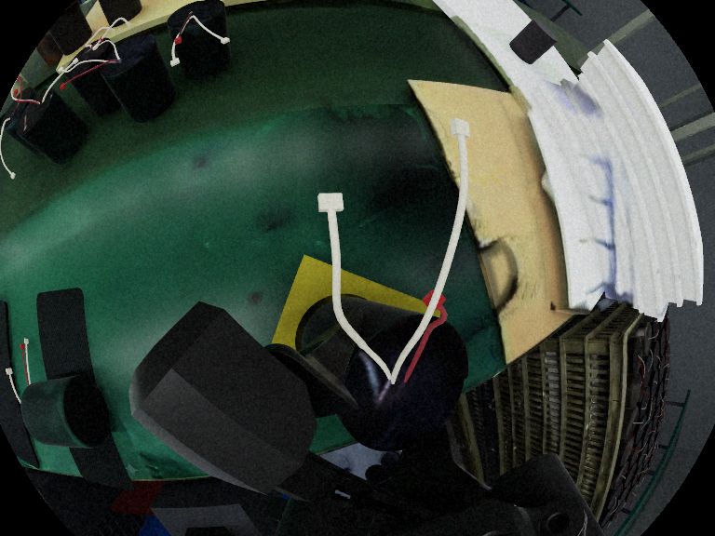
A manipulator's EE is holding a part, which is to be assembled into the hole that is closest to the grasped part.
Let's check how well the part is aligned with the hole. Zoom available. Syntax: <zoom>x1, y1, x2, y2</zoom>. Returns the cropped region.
<zoom>170, 190, 500, 520</zoom>
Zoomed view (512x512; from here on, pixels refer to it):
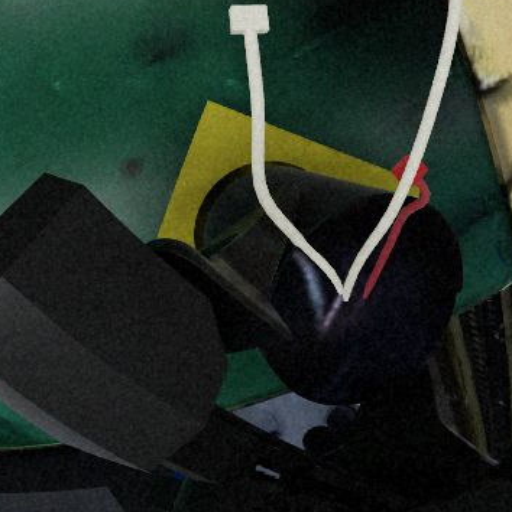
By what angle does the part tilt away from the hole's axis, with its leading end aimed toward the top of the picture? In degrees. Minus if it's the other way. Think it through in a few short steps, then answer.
Leading end at (274, 237)
50 mm back along its center line: (314, 266)
If it were straight, that would be at (299, 256)
The difference has a component of 10.8 px toward the bottom of the picture
At about 2.32 px/mm, that's 10.8 / 2.32 = 4.7 mm
Its back end leans asin(4.7 / 50) = 5° that way, so its leading end points toward the top of the picture
Final answer: 5
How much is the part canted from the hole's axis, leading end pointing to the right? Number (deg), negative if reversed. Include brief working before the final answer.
Leading end at (274, 237)
50 mm back along its center line: (314, 266)
If it were straight, that would be at (299, 256)
The difference has a component of 15.2 px to the right
At about 2.33 px/mm, that's 15.2 / 2.33 = 6.5 mm
Its back end leans asin(6.5 / 50) = 7° that way, so its leading end points to the left
Final answer: -7
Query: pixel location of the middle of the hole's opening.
(270, 236)
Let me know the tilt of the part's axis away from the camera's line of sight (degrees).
24
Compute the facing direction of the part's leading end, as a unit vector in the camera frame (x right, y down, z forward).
[-0.37, 0.02, 0.93]
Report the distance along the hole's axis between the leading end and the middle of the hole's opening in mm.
Unclear from nearly end-on: roughly 0 to 11 mm. A side view would settle it.
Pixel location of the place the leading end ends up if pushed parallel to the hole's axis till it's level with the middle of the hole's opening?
(271, 235)
